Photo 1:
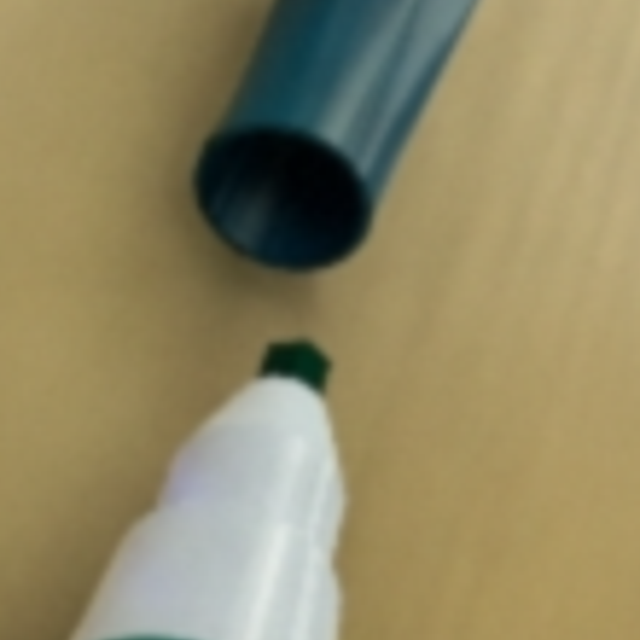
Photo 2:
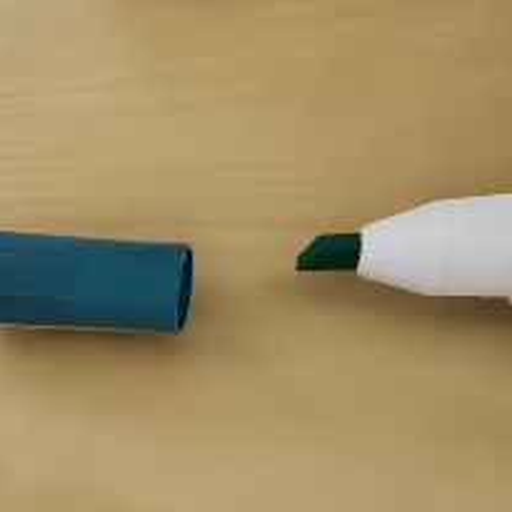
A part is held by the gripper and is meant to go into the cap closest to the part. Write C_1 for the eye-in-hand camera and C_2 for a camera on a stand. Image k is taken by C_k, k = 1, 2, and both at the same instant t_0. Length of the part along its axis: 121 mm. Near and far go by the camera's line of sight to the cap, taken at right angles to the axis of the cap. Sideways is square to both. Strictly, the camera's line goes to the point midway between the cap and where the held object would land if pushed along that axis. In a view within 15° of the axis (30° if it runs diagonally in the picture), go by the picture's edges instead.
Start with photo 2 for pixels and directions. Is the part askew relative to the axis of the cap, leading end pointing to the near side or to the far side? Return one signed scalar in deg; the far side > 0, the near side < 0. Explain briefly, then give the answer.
Leading end at (296,257)
20 mm back along its center line: (474,251)
If it were straight, that would be at (472,262)
The difference has a component of 0.2 px to the near side
At about 2.36 px/mm, that's 0.2 / 2.36 = 0.1 mm
Its back end leans asin(0.1 / 20) = 0° that way
Answer: 0

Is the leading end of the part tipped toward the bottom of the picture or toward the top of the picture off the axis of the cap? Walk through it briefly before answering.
Leading end at (296,257)
20 mm back along its center line: (474,251)
If it were straight, that would be at (472,262)
The difference has a component of 11.2 px toward the top of the picture
At about 8.11 px/mm, that's 11.2 / 8.11 = 1.4 mm
Its back end leans asin(1.4 / 20) = 4° that way, so its leading end points toward the bottom of the picture
Answer: Down
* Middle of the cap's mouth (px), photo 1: (282,198)
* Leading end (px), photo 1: (294,346)
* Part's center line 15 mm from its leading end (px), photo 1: (250,488)
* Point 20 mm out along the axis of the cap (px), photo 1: (205,362)
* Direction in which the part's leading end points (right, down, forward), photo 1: [0.17, -0.60, 0.78]
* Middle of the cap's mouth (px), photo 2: (185,289)
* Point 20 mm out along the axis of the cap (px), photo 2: (333,297)
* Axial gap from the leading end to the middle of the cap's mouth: 14.7 mm
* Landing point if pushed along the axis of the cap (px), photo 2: (189,254)
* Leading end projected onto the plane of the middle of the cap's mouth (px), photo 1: (346,226)
